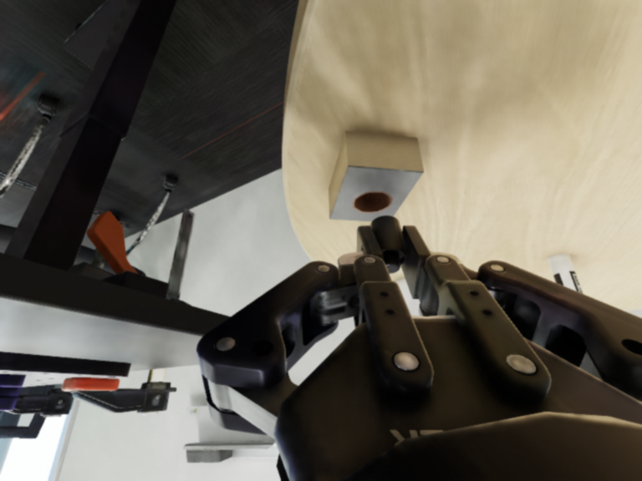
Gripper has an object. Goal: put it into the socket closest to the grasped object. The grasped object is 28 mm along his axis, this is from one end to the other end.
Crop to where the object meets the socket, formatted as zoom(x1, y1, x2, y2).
zoom(310, 180, 450, 320)
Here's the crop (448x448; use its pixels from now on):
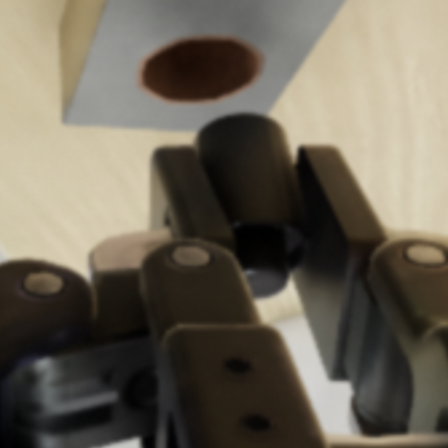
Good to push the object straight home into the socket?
Not yet. Swing the object's rear end 11° away from the camera, pivoting on its leading end. Shift the object 5.3 mm left. Then push it straight in.
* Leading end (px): (239, 142)
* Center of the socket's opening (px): (199, 71)
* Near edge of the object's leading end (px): (236, 112)
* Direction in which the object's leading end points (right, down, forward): [0.02, -0.80, 0.60]
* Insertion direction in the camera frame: [-0.02, -0.90, 0.44]
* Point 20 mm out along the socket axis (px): (210, 172)
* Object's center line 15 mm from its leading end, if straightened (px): (249, 223)
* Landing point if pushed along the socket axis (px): (229, 66)
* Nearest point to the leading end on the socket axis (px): (207, 147)
